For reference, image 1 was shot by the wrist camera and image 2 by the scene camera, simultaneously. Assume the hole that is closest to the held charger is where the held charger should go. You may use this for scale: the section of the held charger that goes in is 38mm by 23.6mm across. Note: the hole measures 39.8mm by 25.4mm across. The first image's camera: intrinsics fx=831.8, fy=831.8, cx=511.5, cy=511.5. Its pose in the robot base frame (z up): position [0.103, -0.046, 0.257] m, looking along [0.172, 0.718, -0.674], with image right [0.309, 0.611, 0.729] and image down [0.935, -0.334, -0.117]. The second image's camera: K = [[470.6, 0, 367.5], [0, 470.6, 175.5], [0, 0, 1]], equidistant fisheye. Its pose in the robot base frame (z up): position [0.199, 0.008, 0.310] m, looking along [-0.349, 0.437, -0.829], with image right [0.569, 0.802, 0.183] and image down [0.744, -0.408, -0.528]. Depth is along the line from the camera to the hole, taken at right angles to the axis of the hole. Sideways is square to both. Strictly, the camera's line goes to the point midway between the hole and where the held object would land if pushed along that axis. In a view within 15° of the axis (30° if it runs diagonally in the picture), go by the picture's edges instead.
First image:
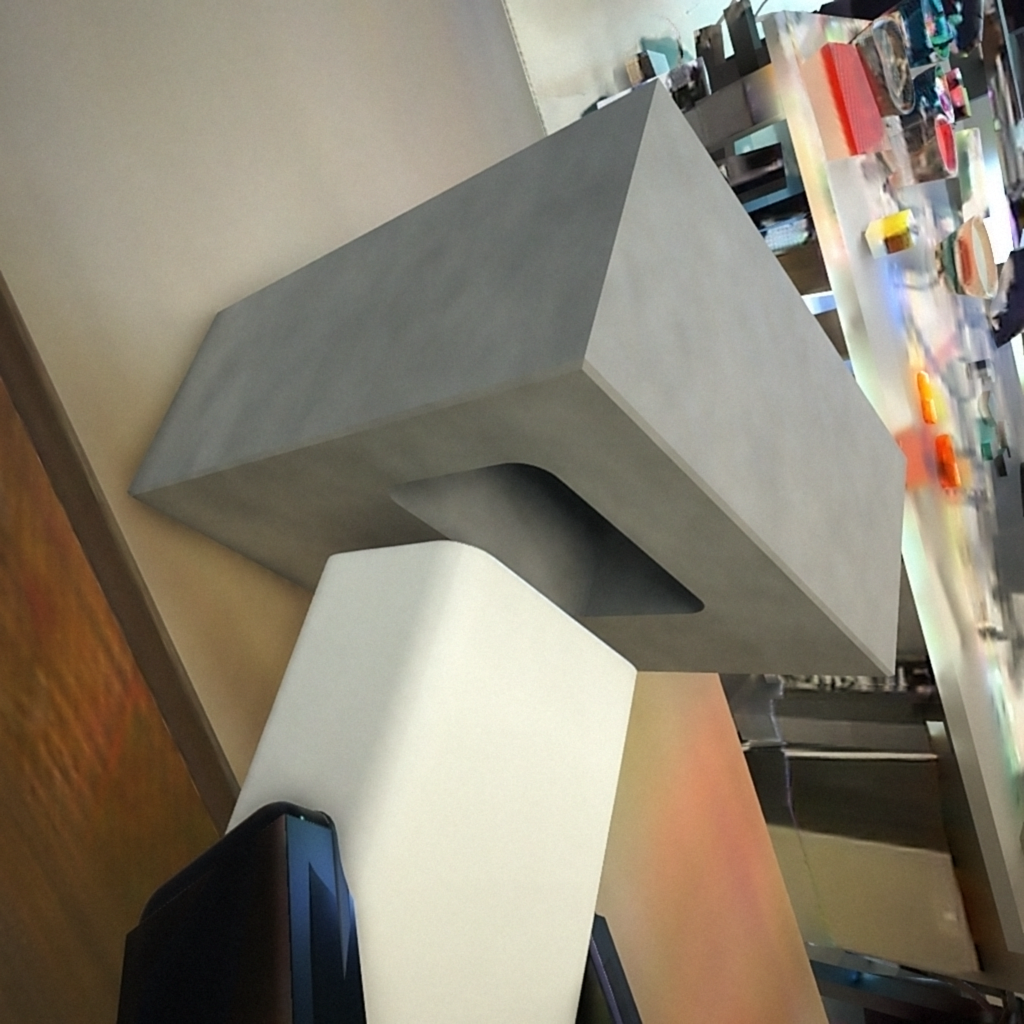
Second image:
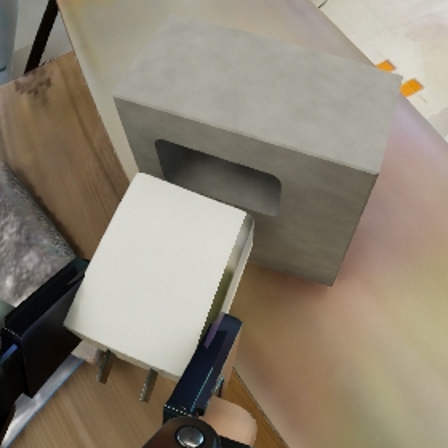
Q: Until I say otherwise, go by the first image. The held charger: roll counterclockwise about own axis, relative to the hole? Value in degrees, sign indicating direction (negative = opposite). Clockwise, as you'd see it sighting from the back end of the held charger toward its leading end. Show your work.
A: Across its leading end, its midline runs from (425, 616) to (571, 611)
Matched to the hole, that would run from (427, 618) to (568, 610)
So it's rolled about 2° clockwise
So: -2

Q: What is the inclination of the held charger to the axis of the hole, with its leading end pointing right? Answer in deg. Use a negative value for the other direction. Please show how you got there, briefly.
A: Leading end at (492, 614)
30 mm back along its center line: (422, 875)
If it were straight, that would be at (420, 875)
The difference has a component of 1.4 px right
At about 9.4 px/mm, that's 1.4 / 9.4 = 0.1 mm
Its back end leans asin(0.1 / 30) = 0° that way
So: 0

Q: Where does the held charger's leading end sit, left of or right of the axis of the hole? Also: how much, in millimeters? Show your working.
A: Leading end at (492, 614), hole at (553, 553)
Gap along the axis ≈ 9.8 mm
Pushed straight in, it lands at (512, 542)
Its miss has a component of 41.9 px left
Scale that way ≈ 7.92 px/mm
Offset = 41.9 / 7.92 = 5.3 mm
So: Left, 5.3 mm

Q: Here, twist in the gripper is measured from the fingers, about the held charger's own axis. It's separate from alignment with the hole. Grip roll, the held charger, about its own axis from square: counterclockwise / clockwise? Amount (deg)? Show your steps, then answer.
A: Across its leading end, its midline runs from (425, 616) to (571, 611)
Square in the fingers, that would run from (426, 617) to (569, 610)
So it's rolled about 1° clockwise
So: Clockwise, 1 degree

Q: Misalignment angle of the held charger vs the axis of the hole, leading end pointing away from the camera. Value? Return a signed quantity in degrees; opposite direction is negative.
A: 1

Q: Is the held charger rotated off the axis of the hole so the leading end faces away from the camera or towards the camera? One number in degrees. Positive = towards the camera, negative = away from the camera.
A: -1
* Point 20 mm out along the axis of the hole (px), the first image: (514, 707)
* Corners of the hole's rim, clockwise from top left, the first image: (374, 488), (533, 456), (719, 612), (566, 617)
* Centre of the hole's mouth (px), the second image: (217, 179)
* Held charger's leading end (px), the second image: (195, 209)
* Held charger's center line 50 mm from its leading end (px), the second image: (128, 367)
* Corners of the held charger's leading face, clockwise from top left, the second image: (133, 168), (255, 212), (253, 246), (146, 207)
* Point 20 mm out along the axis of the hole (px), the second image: (191, 237)
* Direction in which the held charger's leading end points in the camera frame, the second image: [0.22, -0.79, 0.57]
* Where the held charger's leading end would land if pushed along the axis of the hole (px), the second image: (207, 182)
